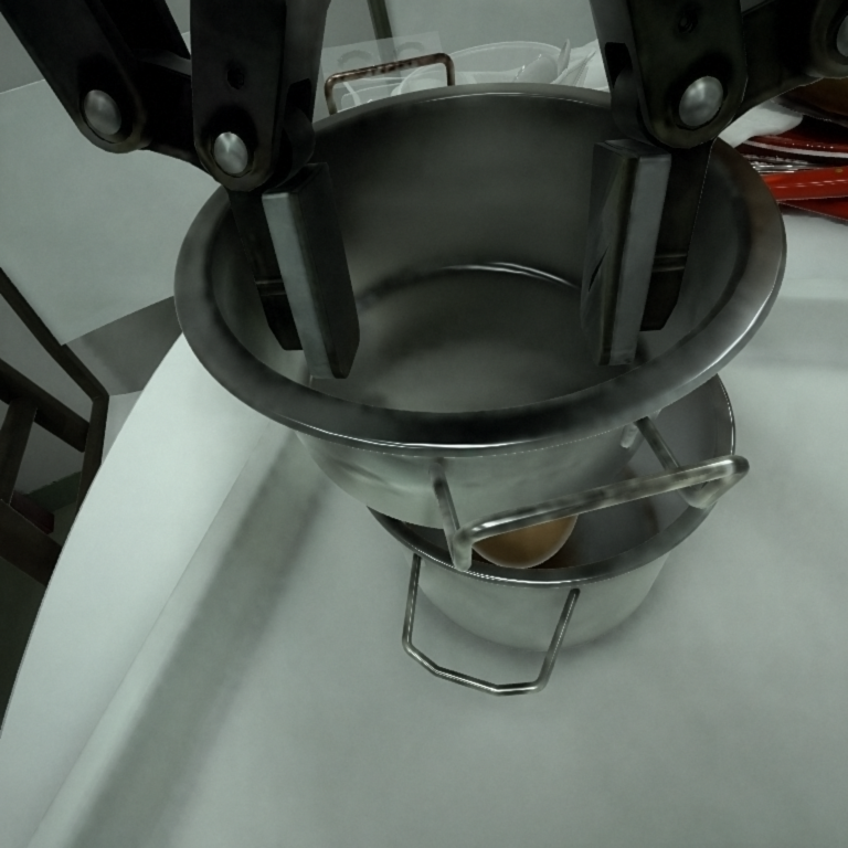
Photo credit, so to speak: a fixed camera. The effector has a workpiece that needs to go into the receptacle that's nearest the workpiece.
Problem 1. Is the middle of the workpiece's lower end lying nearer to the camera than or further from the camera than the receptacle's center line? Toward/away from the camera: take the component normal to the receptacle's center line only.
further
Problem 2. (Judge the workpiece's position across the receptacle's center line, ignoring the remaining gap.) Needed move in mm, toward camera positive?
1.6 mm
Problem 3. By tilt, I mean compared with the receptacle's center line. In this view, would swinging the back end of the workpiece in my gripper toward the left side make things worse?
No
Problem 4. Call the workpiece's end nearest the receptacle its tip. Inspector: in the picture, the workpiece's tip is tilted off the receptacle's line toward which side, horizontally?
Left
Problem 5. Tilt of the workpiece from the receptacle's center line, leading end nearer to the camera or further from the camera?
further
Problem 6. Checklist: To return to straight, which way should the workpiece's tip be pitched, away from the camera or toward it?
The tip should be pitched 3° toward the camera.
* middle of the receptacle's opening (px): (524,401)
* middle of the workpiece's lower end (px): (468,374)
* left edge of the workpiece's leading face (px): (306,382)
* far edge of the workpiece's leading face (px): (465,268)
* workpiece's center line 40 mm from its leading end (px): (460,231)
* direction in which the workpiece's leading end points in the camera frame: [0.11, 0.58, 0.81]
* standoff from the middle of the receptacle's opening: 10.1 mm
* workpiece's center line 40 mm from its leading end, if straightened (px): (448,226)
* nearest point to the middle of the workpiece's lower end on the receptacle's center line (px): (524,374)
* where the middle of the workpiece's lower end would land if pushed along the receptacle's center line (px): (472,401)
